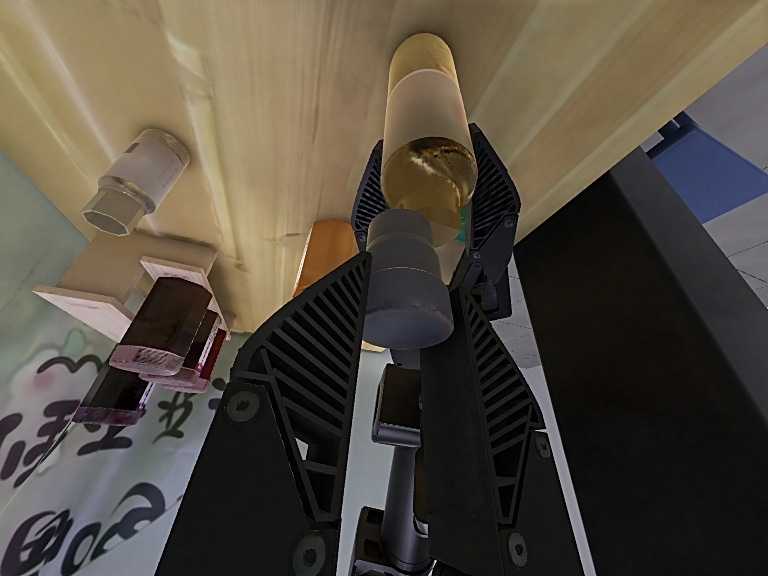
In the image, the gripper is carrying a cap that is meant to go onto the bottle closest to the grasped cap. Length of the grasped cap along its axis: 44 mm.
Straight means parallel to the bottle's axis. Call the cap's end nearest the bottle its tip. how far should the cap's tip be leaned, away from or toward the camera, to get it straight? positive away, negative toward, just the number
-3°

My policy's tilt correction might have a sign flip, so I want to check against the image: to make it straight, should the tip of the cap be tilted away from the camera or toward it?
The tip should be tilted toward the camera.

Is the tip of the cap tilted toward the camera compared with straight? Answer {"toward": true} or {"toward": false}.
{"toward": false}

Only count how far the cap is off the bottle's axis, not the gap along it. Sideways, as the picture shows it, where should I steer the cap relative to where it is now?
Further right
